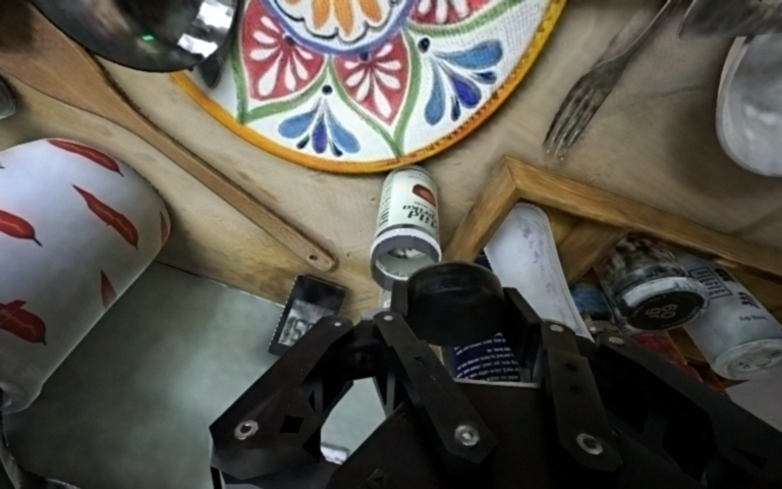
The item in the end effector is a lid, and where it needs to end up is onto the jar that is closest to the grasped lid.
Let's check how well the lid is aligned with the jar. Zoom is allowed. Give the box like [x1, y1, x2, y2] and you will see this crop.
[310, 140, 600, 430]
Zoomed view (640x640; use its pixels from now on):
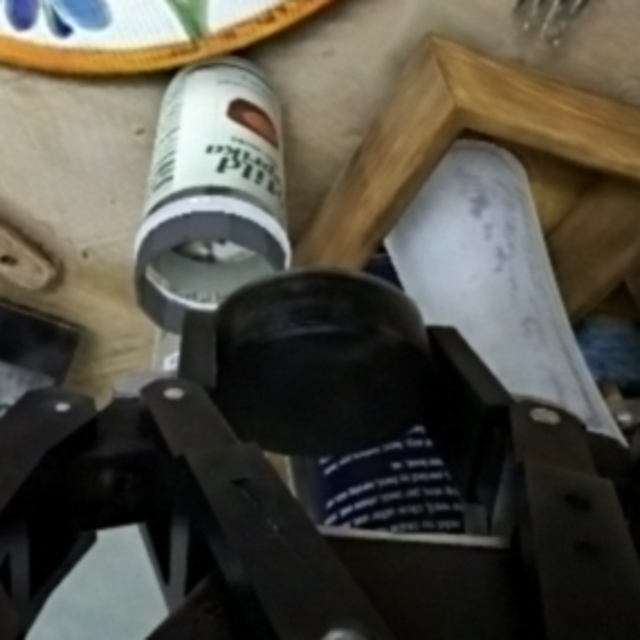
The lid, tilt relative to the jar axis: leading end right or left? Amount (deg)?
Left, 1°
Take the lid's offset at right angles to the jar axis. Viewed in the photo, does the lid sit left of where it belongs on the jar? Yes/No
No
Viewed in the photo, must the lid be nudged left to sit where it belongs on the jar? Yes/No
Yes
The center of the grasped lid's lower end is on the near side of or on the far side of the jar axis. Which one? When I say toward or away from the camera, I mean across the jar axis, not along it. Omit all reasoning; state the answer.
Near side
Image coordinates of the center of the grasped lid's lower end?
[312, 342]
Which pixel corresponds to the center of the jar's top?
[210, 293]
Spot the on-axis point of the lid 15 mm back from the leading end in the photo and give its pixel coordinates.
[318, 395]
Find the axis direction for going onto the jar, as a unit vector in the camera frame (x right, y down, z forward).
[0.07, -0.66, 0.74]
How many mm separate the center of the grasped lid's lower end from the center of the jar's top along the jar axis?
33.4 mm
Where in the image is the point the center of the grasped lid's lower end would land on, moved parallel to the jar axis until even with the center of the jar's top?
[304, 246]
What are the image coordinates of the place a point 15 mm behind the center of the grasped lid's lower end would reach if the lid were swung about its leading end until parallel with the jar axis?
[317, 395]
